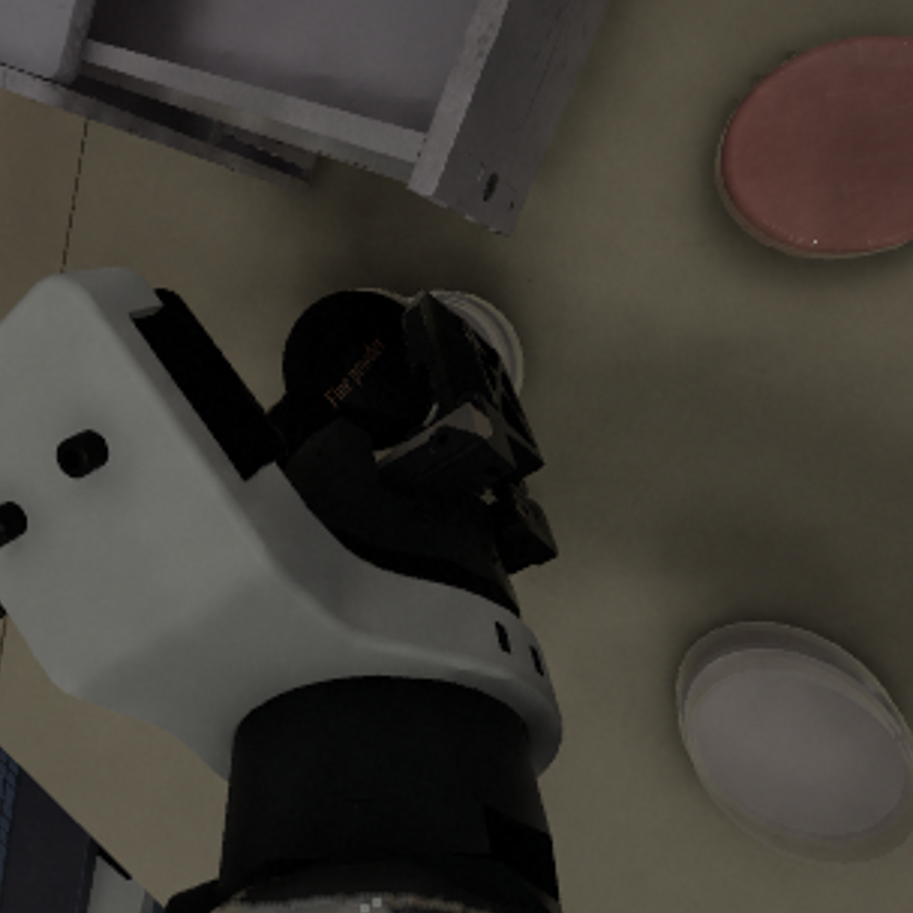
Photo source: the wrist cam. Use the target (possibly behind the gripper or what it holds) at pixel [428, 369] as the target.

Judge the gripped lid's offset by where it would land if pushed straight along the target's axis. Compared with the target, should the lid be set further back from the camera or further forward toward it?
Further forward

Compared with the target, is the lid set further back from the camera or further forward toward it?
Further back

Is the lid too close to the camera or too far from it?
Too far

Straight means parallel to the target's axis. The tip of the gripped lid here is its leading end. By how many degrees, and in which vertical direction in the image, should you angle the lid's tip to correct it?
7° down

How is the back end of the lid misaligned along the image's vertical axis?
Tilted down

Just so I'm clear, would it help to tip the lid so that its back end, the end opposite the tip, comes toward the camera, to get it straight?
No

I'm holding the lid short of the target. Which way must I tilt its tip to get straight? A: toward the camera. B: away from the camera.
A

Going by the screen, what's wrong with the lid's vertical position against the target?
It's high

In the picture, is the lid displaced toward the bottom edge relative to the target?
No
